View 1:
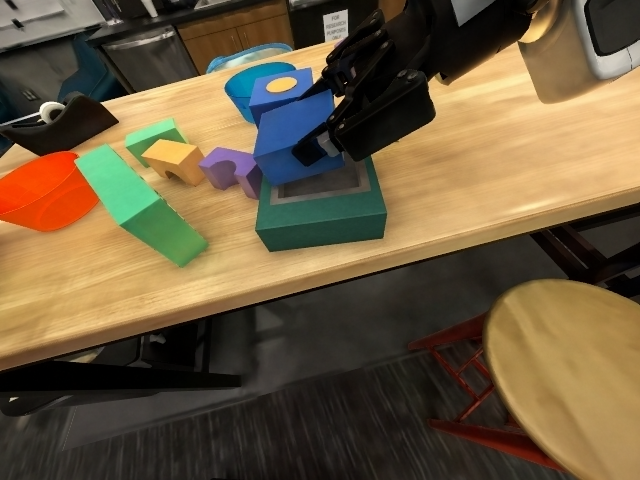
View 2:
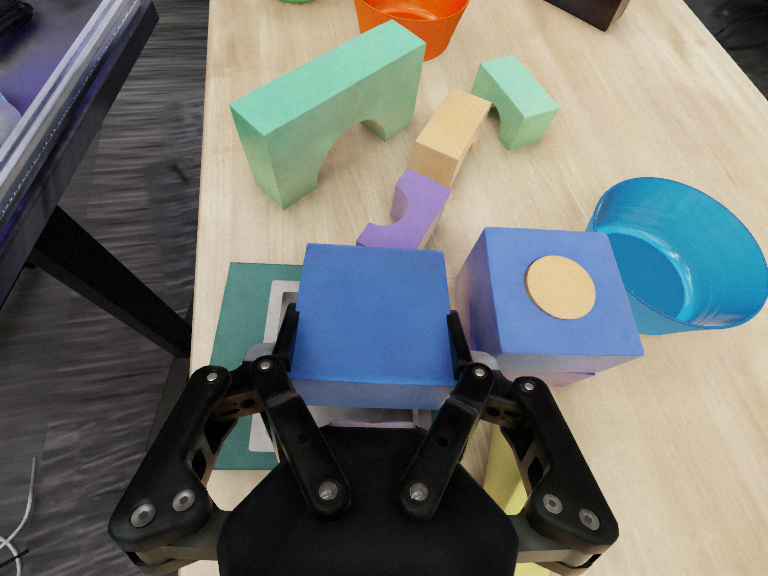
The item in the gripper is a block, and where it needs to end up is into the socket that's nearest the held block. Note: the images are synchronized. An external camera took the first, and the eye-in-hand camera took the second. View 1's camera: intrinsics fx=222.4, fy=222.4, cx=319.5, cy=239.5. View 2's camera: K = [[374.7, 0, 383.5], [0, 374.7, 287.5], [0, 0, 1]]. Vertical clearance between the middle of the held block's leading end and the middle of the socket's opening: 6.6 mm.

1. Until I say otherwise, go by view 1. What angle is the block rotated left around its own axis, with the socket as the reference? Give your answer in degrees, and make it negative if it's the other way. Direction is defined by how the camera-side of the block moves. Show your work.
Across its lower end, its midline runs from (274, 163) to (342, 143)
Matched to the socket, that would run from (274, 164) to (342, 142)
So it's rolled about 1° left
Answer: 1
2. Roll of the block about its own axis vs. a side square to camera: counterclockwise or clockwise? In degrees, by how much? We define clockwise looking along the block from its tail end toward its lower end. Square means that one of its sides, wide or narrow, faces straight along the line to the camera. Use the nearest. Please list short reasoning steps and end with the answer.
Across its lower end, its midline runs from (274, 163) to (342, 143)
Square to the camera, that would run from (275, 169) to (340, 138)
So it's rolled about 14° clockwise
Answer: 14 deg clockwise
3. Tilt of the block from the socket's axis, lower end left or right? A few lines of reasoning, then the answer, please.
Lower end at (307, 153)
30 mm back along its center line: (296, 128)
If it were straight, that would be at (301, 126)
The difference has a component of 5.2 px left
At about 1.05 px/mm, that's 5.2 / 1.05 = 5.0 mm
Its tail end leans asin(5.0 / 30) = 10° that way, so its lower end points right
Answer: right
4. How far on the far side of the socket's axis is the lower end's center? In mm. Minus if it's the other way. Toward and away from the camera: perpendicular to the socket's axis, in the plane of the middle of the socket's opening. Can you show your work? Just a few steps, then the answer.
View 1: lower end at (307, 153), socket at (317, 165)
View 2: lower end at (370, 340), socket at (346, 359)
Let g be the gap along the axis, d the offset away from view 1's camera, and s the offset to the right in view 1
s ≈ -7.9 mm
In view 1 it looks 13.7 mm out along the axis: 0.79 g + 0.61 d + 0.01 s = 13.7
In view 2 it looks 13.9 mm across the axis (right is positive): 1.0 d + 0.02 s = 13.9
Solving: g = 6.6 mm, d = 14.1 mm
Answer: 14.1
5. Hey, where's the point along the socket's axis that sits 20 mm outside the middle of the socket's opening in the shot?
(314, 148)
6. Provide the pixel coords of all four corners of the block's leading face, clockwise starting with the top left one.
(277, 143), (339, 123), (345, 167), (272, 187)
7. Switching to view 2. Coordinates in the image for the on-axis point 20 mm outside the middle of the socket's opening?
(346, 349)
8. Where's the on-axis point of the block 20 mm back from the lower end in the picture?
(372, 323)
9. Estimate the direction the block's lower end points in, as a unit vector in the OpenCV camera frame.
[-0.08, 0.57, 0.82]
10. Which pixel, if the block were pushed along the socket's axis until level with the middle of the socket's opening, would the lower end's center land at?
(369, 344)
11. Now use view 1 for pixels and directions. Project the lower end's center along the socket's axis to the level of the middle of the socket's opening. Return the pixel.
(308, 159)
